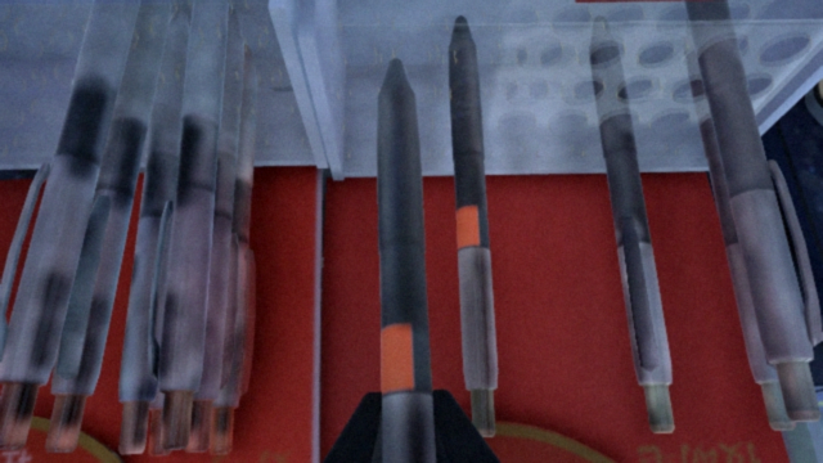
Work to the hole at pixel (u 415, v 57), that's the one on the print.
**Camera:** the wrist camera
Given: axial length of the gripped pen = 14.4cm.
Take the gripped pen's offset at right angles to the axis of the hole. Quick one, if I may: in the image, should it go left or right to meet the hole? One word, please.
right
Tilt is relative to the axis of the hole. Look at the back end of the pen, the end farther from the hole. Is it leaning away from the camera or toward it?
Toward it
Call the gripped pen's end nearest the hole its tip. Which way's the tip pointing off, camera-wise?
Away from the camera.
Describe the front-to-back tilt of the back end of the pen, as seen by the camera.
Leaning toward the camera
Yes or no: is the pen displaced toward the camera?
Yes
